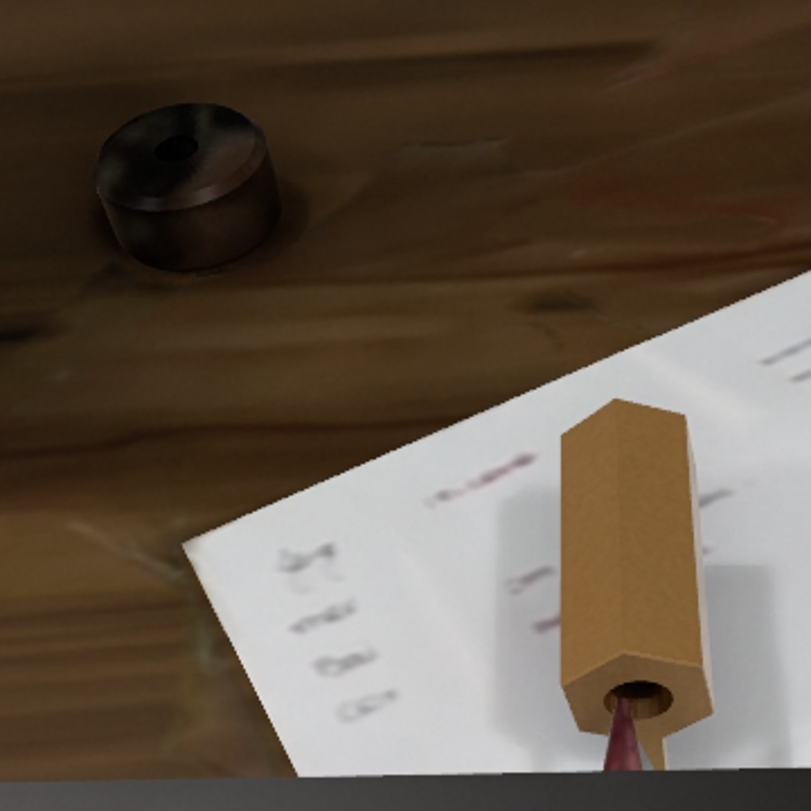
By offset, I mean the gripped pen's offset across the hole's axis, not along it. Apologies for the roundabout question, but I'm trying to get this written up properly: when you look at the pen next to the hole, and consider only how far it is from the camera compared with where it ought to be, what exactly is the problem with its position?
It's too close to the camera

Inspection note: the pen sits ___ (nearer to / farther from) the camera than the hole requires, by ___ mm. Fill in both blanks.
Nearer to, 4 mm

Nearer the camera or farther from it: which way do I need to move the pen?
Farther from it.

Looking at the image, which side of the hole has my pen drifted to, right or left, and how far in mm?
Left, 2 mm

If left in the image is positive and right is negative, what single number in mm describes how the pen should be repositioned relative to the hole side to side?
-2 mm
